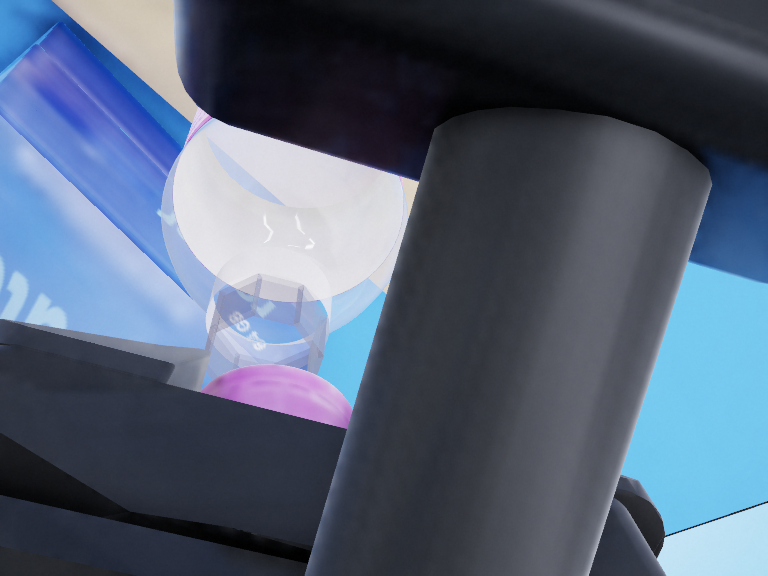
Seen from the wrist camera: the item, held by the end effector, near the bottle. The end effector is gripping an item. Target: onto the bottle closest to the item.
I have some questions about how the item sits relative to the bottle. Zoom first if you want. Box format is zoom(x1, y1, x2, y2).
zoom(70, 250, 390, 570)
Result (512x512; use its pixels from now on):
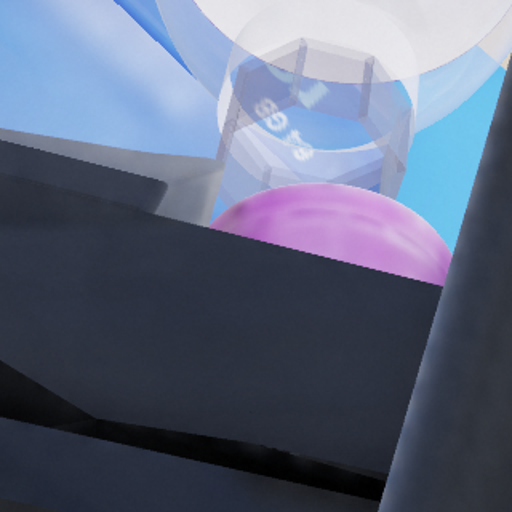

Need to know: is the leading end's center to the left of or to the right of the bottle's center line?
right

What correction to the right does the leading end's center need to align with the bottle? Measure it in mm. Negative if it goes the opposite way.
-4.0

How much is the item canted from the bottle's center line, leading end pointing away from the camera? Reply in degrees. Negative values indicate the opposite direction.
-3

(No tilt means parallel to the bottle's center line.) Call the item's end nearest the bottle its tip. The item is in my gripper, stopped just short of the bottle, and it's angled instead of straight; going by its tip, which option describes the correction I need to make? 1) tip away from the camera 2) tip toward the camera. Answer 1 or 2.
1

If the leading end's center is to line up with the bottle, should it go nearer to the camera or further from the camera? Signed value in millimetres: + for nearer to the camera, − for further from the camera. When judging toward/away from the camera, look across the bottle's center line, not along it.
-2.2

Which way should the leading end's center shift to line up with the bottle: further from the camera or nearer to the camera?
further

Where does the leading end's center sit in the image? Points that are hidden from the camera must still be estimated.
(325, 281)

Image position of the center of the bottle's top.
(307, 177)

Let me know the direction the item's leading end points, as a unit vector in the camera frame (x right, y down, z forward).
[0.00, -0.60, 0.80]

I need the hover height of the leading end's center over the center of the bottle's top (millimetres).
20.7

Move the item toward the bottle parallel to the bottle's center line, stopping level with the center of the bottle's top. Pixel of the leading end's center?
(341, 167)
